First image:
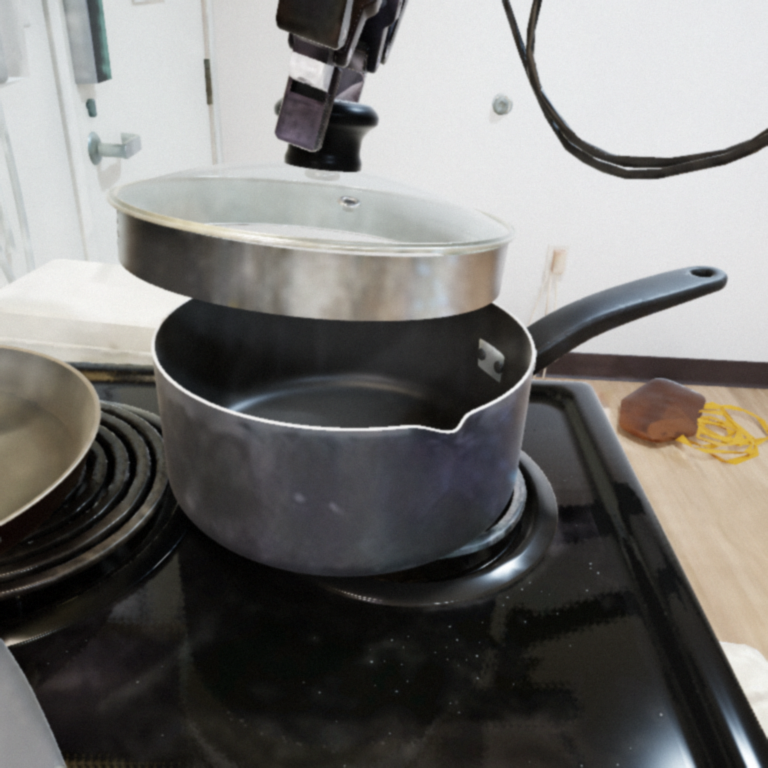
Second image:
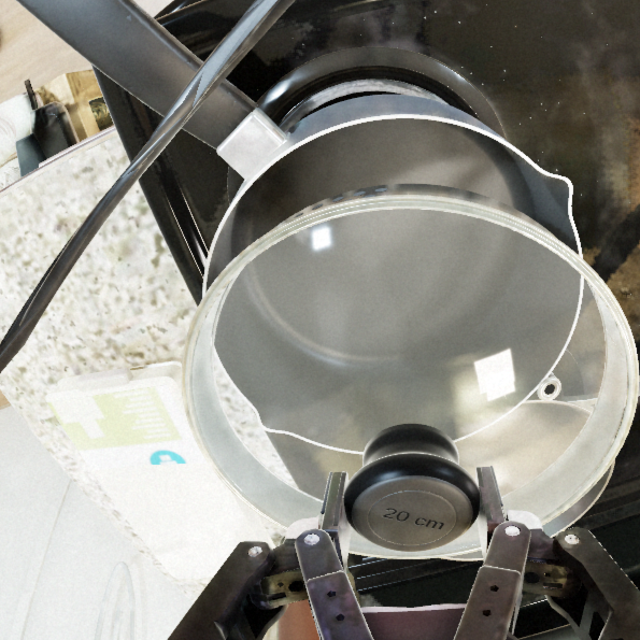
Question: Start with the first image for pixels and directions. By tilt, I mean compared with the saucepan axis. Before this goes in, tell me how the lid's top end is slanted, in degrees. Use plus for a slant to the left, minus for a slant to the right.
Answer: -4.4°

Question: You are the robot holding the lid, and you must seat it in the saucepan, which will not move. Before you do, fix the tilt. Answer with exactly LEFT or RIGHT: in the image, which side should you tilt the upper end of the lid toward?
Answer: LEFT

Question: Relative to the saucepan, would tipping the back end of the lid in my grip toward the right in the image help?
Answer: No

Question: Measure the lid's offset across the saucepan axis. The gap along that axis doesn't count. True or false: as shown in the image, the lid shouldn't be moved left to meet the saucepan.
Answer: True

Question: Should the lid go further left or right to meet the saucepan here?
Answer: right

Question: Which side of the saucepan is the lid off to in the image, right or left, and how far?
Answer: Left, 16 mm

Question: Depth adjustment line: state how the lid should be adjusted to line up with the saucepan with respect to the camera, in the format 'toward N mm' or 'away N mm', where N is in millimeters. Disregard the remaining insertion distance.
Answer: toward 5 mm

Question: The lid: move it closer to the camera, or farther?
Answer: Closer

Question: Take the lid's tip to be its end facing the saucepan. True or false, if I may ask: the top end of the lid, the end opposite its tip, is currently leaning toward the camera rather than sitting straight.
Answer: False

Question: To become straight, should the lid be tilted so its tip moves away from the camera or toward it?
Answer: It should be tilted so its tip moves away from the camera.

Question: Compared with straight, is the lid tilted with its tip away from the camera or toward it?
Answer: It's tilted with its tip toward the camera.
